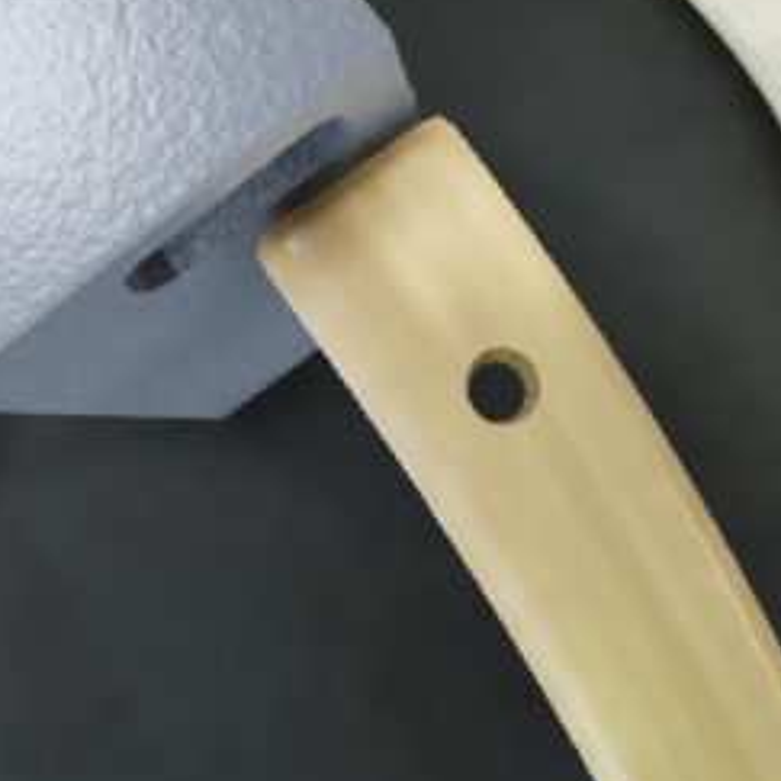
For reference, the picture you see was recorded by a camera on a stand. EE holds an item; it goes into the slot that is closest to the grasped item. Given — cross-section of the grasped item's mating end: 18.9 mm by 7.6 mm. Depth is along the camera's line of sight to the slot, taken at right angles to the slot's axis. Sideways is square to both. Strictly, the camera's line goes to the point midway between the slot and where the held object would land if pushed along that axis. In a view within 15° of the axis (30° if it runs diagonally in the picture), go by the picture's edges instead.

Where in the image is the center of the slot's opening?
(240, 207)

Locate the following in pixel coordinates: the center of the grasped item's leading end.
(345, 177)

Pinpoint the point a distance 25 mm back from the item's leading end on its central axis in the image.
(532, 446)

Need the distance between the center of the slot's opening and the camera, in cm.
8.7 cm

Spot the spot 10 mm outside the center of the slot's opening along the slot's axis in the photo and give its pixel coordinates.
(320, 318)

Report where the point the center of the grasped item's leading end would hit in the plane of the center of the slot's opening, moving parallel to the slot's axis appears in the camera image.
(337, 167)

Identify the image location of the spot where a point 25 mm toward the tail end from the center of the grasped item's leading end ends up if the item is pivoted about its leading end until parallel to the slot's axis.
(533, 445)

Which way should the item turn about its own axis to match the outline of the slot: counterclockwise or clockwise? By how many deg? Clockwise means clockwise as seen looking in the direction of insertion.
9° counterclockwise

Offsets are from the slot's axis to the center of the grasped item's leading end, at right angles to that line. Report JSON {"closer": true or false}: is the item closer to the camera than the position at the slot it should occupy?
{"closer": false}

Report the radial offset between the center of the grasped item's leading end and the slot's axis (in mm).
11
